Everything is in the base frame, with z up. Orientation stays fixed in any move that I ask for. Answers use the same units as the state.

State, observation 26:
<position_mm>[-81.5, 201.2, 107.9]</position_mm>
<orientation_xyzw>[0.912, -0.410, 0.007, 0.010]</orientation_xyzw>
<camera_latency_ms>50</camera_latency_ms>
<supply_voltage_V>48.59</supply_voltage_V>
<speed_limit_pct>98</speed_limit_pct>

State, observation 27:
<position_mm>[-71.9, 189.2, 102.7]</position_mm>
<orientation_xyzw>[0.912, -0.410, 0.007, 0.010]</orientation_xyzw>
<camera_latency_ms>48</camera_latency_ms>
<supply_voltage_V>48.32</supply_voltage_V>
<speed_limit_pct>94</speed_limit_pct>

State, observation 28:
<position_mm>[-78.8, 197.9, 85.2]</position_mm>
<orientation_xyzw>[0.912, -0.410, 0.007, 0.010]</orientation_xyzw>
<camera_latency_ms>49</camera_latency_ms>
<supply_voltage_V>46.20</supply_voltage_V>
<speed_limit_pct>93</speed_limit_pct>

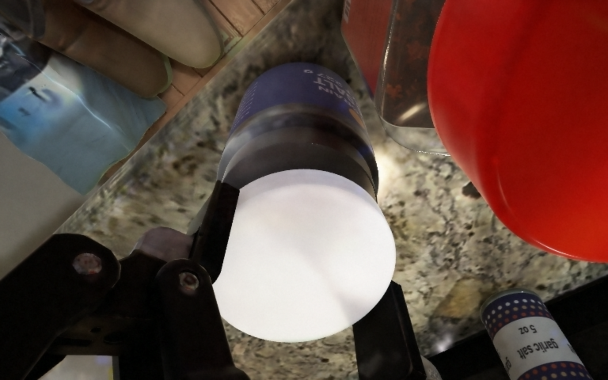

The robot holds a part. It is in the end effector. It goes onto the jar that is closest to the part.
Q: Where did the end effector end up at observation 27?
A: [-71.9, 189.2, 102.7]
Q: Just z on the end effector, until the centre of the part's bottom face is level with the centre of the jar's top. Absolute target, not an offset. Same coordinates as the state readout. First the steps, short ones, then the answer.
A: Now at [-78.8, 197.9, 85.2]
Move by [0.0, 0.0, -8.7]
x: -78.8 + 0.0 = -78.8
y: 197.9 + 0.0 = 197.9
z: 85.2 - 8.7 = 76.5
Answer: [-78.8, 197.9, 76.5]
